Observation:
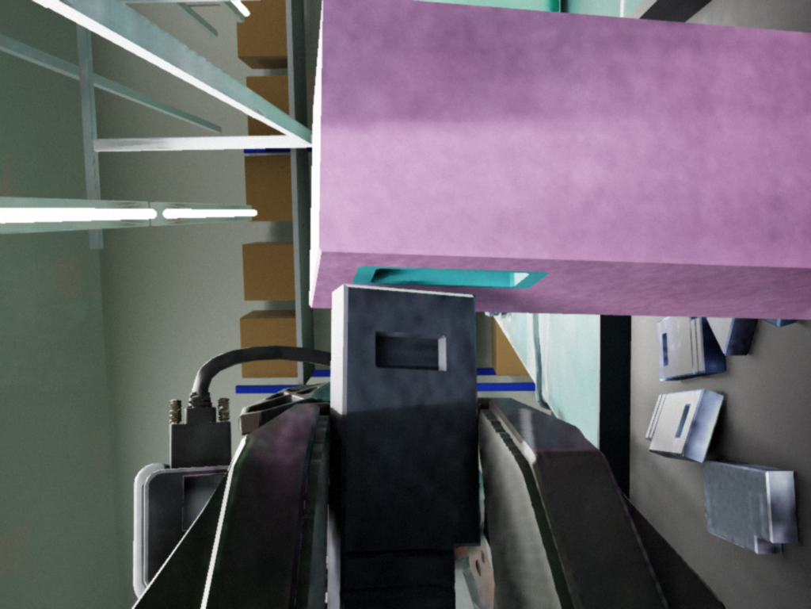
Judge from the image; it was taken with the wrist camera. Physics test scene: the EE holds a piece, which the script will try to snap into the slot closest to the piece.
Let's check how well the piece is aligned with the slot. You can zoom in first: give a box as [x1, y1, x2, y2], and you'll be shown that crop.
[150, 139, 620, 609]
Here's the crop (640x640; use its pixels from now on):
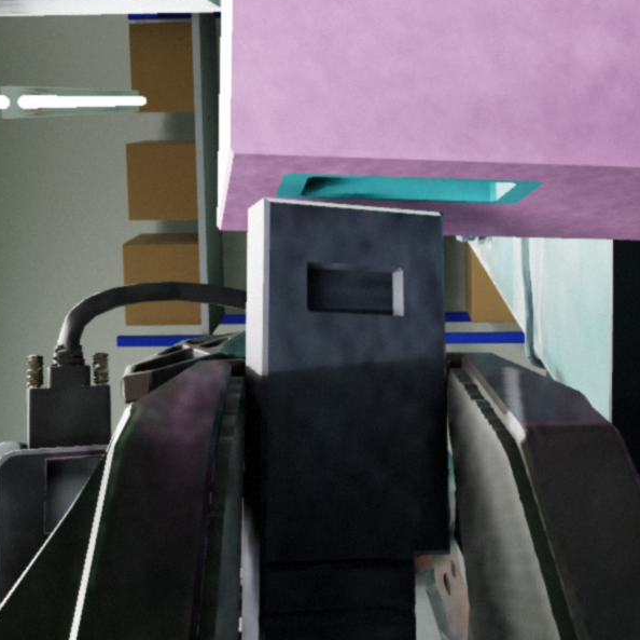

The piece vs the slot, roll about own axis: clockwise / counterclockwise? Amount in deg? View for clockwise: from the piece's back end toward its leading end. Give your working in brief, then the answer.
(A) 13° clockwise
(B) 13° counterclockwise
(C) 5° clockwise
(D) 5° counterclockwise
Across its leading end, its midline runs from (255, 203) to (431, 217)
Matched to the slot, that would run from (251, 208) to (438, 213)
So it's rolled about 13° clockwise
=> A

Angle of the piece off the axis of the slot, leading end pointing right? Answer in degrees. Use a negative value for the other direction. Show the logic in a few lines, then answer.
Leading end at (346, 210)
30 mm back along its center line: (347, 522)
If it were straight, that would be at (348, 522)
The difference has a component of 0.7 px left
At about 10.62 px/mm, that's 0.7 / 10.62 = 0.1 mm
Its back end leans asin(0.1 / 30) = 0° that way
=> 0

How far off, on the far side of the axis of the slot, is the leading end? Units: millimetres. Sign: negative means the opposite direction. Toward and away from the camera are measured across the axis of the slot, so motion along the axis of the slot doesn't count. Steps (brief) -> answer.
Leading end at (346, 210), slot at (406, 189)
Gap along the axis ≈ 2.3 mm
Pushed straight in, it lands at (346, 188)
Its miss has a component of 1.6 px closer to the camera
Scale that way ≈ 2.36 px/mm
Offset = 1.6 / 2.36 = 0.7 mm
=> -0.7

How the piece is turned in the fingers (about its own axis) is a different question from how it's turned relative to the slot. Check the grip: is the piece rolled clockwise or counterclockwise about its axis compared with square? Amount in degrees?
18° clockwise

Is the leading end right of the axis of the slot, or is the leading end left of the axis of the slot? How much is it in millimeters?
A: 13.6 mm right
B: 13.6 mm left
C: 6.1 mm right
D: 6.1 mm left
D
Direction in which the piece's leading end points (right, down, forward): [0.00, -0.98, 0.20]
